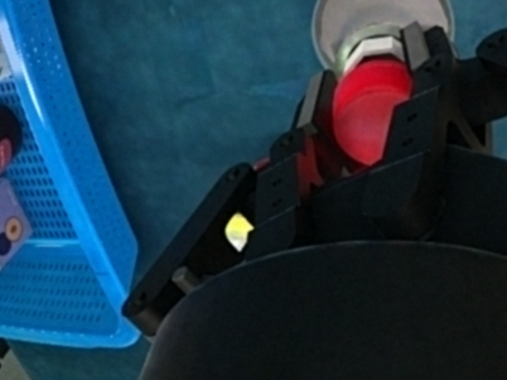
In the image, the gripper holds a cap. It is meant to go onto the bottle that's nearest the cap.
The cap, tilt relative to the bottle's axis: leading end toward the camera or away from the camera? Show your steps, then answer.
Leading end at [382, 103]
10 mm back along its center line: [382, 119]
If it were straight, that would be at [382, 116]
The difference has a component of 2.9 px away from the camera
At about 2.96 px/mm, that's 2.9 / 2.96 = 1.0 mm
Its tail end leans asin(1.0 / 10) = 6° that way, so its leading end points toward the camera
So: Toward
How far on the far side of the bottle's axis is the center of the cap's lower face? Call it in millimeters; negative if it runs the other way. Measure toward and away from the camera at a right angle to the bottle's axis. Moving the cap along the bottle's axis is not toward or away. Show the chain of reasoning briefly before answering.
Leading end at [382, 103], bottle at [381, 83]
Gap along the axis ≈ 5.0 mm
Pushed straight on, it lands at [382, 97]
Its miss has a component of 13.4 px away from the camera
Scale that way ≈ 2.83 px/mm
Offset = 13.4 / 2.83 = 4.7 mm
So: +4.7
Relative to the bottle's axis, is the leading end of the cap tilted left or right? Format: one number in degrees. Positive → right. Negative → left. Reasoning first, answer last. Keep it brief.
Leading end at [382, 103]
10 mm back along its center line: [382, 119]
If it were straight, that would be at [382, 116]
The difference has a component of 0.7 px right
At about 3.32 px/mm, that's 0.7 / 3.32 = 0.2 mm
Its tail end leans asin(0.2 / 10) = 1° that way, so its leading end points left
So: -1
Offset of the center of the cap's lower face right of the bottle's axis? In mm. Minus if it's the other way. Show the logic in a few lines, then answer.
Leading end at [382, 103], bottle at [381, 83]
Gap along the axis ≈ 5.0 mm
Pushed straight on, it lands at [382, 97]
Its miss has a component of 0.8 px right
Scale that way ≈ 3.09 px/mm
Offset = 0.8 / 3.09 = 0.3 mm
So: +0.3
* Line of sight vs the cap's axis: 29 degrees
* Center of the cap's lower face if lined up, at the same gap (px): [381, 89]
